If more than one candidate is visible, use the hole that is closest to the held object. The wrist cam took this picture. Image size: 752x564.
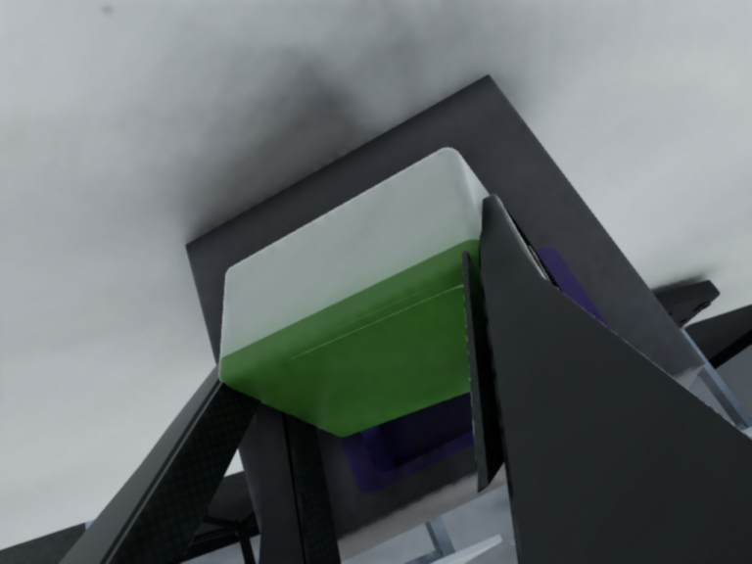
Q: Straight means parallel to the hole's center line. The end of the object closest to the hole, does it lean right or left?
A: It leans right.
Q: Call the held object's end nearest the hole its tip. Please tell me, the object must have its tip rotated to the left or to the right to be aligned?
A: To the left.
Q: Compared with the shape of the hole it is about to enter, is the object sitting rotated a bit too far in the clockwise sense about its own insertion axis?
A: Yes
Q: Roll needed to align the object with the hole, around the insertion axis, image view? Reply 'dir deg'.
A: ccw 12
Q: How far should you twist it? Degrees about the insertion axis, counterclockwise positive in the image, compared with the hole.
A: +12
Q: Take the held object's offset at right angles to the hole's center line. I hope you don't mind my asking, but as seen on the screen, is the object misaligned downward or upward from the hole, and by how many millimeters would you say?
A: Upward, 2.1 mm
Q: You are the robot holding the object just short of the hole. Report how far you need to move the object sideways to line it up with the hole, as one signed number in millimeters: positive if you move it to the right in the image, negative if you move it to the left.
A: +3.8 mm
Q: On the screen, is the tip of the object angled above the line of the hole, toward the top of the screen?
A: No
